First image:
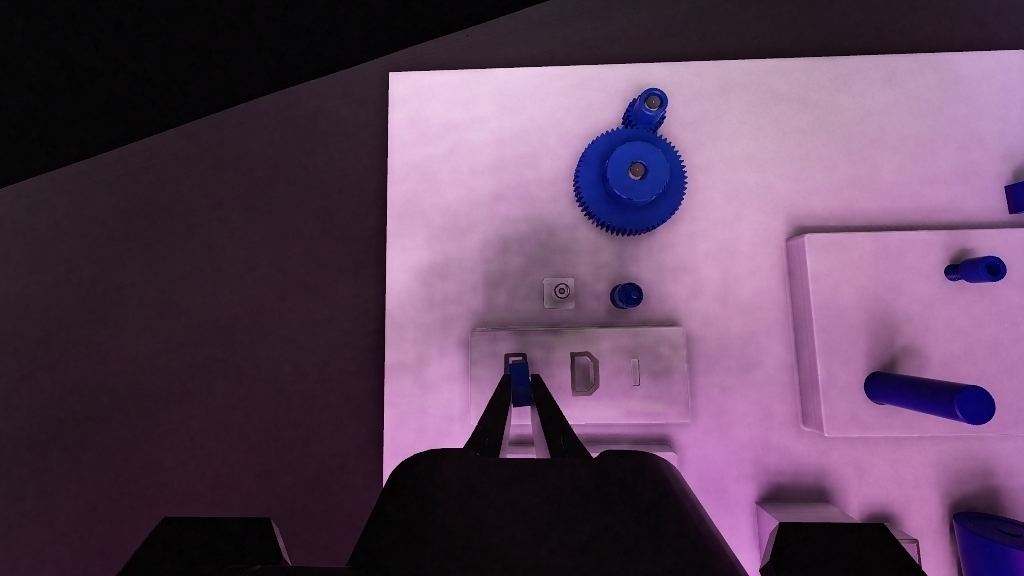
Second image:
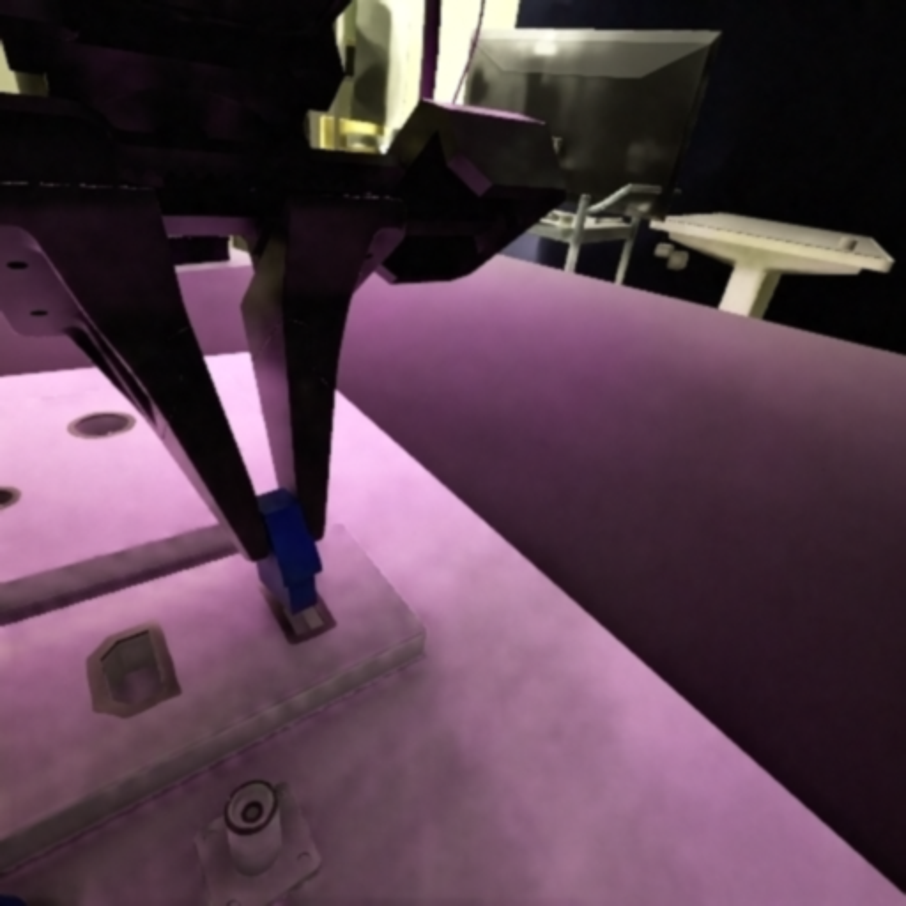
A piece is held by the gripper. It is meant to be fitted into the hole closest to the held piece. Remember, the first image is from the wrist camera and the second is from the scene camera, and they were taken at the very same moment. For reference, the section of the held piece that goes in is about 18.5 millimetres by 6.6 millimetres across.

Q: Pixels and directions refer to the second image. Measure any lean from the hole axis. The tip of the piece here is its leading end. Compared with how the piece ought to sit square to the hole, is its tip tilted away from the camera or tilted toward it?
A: Toward it
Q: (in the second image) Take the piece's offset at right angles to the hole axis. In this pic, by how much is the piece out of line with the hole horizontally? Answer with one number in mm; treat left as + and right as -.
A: +2.0 mm
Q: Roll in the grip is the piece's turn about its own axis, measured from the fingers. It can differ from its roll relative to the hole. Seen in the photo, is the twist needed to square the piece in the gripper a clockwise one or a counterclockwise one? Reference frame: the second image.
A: It's a clockwise twist.
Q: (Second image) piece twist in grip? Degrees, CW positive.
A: -7°
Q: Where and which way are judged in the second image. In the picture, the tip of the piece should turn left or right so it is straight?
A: left
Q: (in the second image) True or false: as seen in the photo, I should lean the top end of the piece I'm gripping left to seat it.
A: False
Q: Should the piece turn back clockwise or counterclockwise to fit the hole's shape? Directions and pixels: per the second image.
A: clockwise
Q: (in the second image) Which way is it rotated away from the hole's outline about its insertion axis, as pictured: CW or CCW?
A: CCW
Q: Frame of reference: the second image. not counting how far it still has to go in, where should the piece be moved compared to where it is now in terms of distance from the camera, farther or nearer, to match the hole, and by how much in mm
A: farther, 1.1 mm
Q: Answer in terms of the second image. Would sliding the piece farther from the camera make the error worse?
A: No
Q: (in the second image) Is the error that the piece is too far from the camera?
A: No
